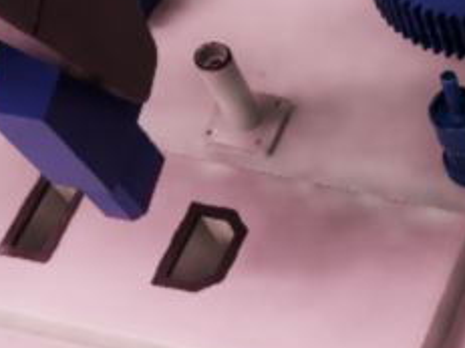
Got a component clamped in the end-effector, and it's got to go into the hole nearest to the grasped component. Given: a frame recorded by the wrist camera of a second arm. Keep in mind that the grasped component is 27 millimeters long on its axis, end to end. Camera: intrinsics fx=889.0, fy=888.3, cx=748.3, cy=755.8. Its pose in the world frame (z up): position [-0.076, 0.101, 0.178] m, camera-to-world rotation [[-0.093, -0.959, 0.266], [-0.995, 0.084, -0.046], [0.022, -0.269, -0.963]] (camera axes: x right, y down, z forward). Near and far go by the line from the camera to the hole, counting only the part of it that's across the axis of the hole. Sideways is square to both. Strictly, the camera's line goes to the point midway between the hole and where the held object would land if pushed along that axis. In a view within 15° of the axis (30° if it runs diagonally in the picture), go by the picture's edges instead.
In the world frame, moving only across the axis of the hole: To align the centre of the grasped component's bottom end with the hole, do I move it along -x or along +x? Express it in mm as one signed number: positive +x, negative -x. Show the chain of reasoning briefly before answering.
Move right ≈ 3.4 mm, along [0.52, -0.86, 0.00]
Move to the far side ≈ 2.8 mm, along [0.86, 0.52, 0.00]
x: 3.4 × 0.52 + 2.8 × 0.86 = 4.2 mm
=> 4.2
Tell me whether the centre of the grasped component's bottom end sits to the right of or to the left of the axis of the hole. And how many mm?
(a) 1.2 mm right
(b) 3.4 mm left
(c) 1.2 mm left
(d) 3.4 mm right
b
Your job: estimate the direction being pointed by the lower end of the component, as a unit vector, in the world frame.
[0.12, -0.05, -0.99]
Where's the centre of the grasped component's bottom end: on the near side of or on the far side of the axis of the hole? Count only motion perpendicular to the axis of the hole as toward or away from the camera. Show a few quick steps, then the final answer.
Lower end at (137, 183), hole at (203, 248)
Gap along the axis ≈ 20.1 mm
Pushed straight in, it lands at (195, 263)
Its miss has a component of 10.1 px to the near side
Scale that way ≈ 3.65 px/mm
Offset = 10.1 / 3.65 = 2.8 mm
=> Near side
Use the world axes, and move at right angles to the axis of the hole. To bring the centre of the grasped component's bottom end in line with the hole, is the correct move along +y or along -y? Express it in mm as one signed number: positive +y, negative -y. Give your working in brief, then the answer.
Move right ≈ 3.4 mm, along [0.52, -0.86, 0.00]
Move to the far side ≈ 2.8 mm, along [0.86, 0.52, 0.00]
y: 3.4 × -0.86 + 2.8 × 0.52 = -1.5 mm
=> -1.5
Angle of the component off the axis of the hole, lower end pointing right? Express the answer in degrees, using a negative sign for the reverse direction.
6
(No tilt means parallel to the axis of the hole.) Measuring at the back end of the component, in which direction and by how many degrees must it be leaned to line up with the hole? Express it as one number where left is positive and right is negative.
-6°
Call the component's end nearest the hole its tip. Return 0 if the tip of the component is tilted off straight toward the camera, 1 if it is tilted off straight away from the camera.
1
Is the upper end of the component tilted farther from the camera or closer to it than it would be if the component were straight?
closer
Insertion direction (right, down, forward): [-0.02, 0.27, 0.96]
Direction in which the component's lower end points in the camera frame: [0.02, 0.15, 0.99]
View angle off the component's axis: 50 degrees
